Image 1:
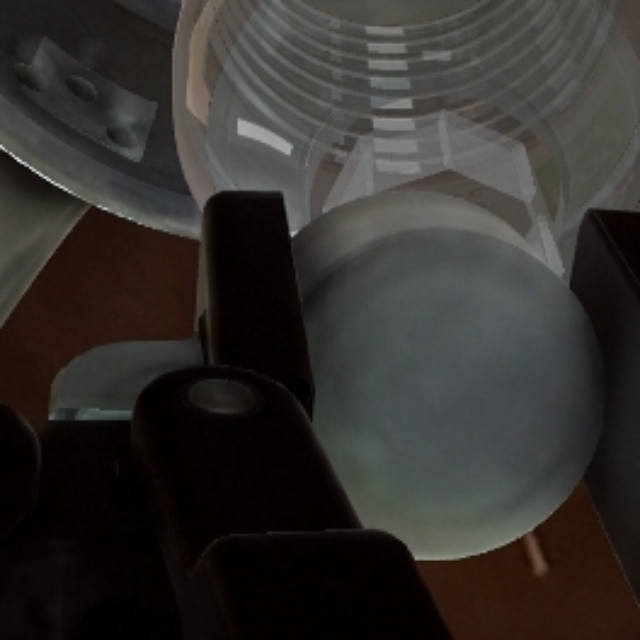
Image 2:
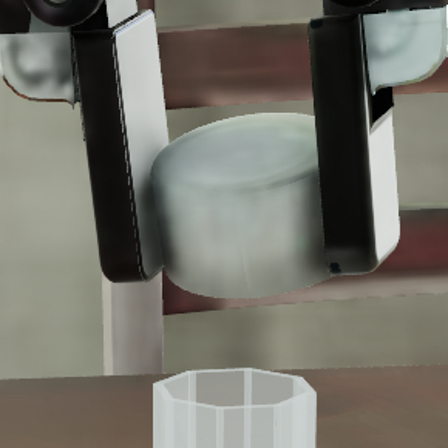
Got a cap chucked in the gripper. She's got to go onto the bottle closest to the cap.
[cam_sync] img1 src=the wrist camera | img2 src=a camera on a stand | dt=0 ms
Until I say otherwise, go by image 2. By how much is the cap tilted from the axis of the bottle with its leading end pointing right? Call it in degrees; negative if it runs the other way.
+9
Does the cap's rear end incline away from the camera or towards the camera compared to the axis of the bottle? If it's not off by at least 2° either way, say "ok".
Towards
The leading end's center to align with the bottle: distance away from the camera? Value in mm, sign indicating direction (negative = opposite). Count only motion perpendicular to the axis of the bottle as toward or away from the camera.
+3
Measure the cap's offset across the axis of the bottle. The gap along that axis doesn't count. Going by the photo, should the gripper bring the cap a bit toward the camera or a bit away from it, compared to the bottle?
A bit away from the camera, 3 mm.
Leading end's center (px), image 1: (404, 346)
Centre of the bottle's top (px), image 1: (442, 265)
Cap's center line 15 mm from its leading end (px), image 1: (433, 394)
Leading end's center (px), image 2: (265, 253)
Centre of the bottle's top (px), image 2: (234, 388)
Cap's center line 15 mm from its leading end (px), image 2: (250, 161)
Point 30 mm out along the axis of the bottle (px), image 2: (235, 191)
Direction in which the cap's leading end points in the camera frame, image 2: [0.17, 0.88, 0.44]
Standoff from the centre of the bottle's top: 21 mm
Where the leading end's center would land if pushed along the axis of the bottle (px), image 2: (263, 393)
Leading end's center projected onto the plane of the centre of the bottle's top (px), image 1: (396, 246)
